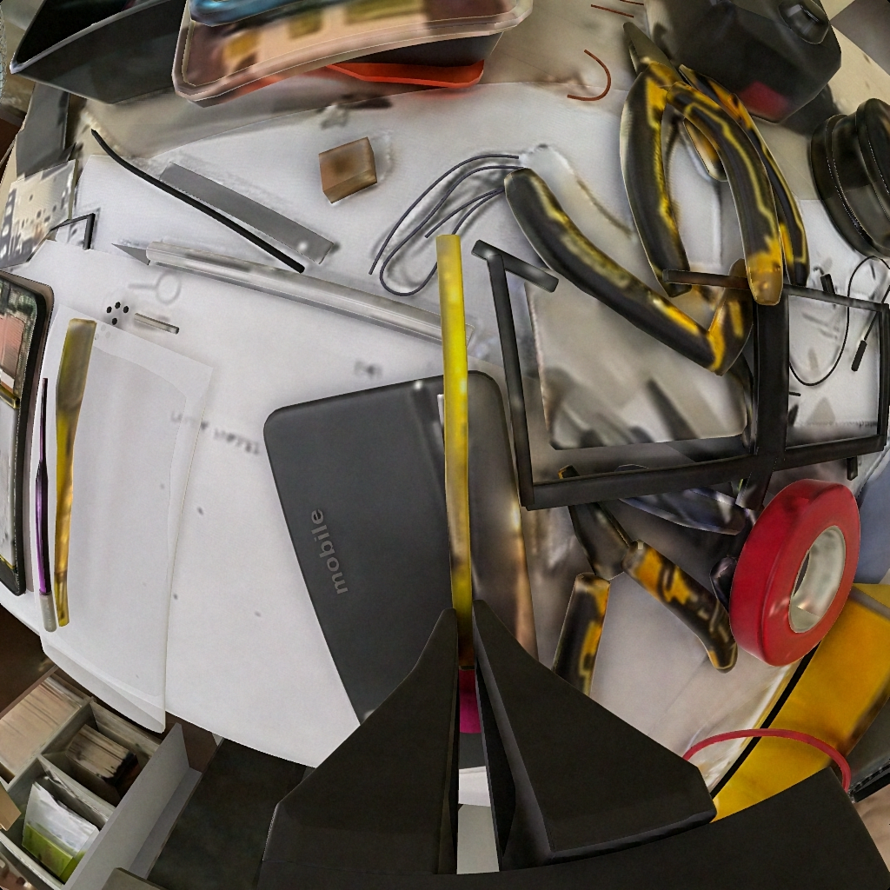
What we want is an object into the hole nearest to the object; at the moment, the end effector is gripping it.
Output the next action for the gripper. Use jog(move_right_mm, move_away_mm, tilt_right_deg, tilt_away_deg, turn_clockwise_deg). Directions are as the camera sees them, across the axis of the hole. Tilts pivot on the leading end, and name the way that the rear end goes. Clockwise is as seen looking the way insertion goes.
jog(1.6, -0.5, -1, 6, 0)
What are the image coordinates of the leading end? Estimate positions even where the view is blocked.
(466, 663)
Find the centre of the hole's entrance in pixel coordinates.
(471, 665)
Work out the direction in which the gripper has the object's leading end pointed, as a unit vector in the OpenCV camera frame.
[0.05, 0.96, 0.27]
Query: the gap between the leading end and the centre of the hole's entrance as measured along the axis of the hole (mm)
0.3 mm
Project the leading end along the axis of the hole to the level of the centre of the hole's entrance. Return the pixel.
(466, 664)
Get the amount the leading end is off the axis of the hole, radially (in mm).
1.6 mm
